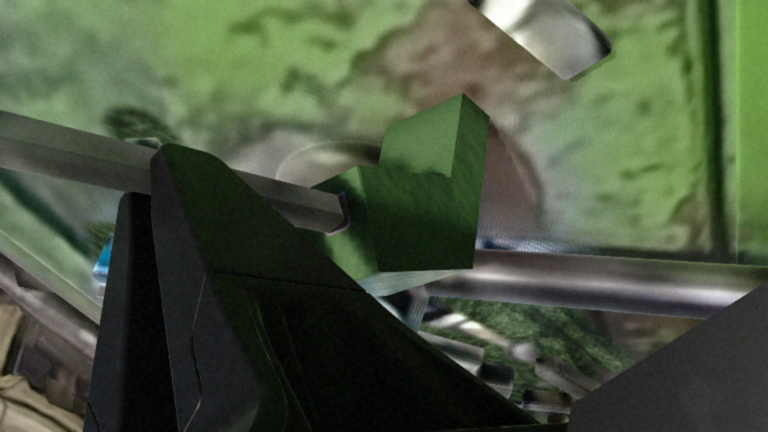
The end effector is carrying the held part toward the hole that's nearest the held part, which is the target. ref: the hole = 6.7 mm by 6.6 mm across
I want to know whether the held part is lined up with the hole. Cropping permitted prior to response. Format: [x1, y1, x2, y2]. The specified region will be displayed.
[240, 140, 390, 290]
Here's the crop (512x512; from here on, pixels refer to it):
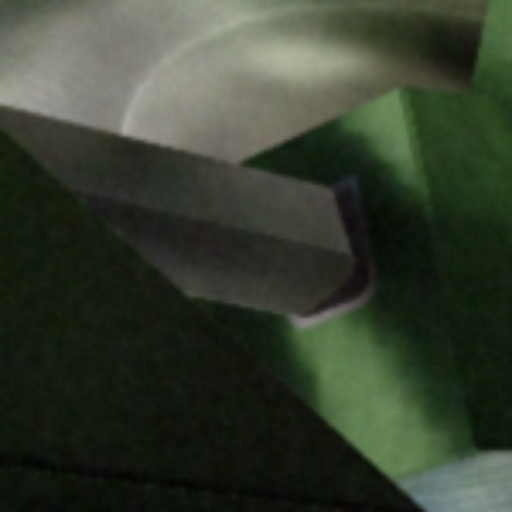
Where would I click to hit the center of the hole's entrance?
[321, 255]
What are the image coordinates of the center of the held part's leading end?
[321, 258]
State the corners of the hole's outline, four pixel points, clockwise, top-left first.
[272, 220], [350, 185], [372, 291], [293, 323]
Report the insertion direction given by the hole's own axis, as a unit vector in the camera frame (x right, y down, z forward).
[0.63, 0.03, 0.77]
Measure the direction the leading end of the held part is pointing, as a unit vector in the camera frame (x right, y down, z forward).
[0.68, 0.16, 0.71]
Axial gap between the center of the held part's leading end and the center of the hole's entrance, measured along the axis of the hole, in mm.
1.9 mm
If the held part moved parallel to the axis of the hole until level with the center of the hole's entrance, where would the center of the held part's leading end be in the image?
[343, 259]
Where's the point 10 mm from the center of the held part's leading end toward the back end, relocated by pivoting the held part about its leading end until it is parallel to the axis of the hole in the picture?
[199, 252]
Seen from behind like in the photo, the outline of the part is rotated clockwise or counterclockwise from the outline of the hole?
counterclockwise
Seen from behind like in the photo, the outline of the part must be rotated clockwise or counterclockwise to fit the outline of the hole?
clockwise
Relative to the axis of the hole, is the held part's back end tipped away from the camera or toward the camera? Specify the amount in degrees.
4.7° away
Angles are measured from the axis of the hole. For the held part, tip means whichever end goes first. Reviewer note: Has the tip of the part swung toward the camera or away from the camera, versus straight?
The tip has swung 4.7° toward the camera.
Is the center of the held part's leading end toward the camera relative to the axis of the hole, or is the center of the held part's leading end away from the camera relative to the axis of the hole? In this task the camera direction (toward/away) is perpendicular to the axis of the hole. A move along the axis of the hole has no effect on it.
Toward
